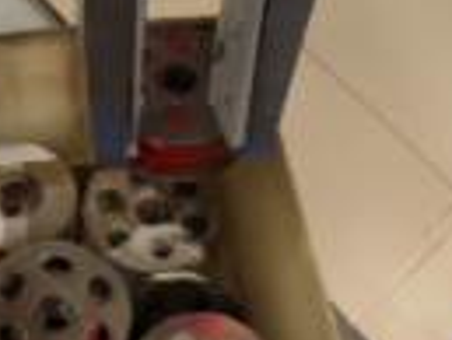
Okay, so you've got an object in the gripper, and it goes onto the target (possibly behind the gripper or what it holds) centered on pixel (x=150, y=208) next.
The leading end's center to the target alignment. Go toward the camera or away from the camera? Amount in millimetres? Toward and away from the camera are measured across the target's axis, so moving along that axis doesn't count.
6 mm toward
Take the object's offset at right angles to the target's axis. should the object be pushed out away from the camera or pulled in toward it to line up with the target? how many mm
pulled in toward the camera, 6 mm
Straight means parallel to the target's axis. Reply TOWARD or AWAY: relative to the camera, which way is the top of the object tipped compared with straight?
AWAY
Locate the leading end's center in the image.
[171, 123]
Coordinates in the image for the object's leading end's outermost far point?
[185, 69]
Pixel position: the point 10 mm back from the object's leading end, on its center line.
[178, 83]
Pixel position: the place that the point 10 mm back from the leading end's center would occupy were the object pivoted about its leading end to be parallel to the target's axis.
[180, 89]
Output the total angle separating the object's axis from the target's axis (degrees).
8
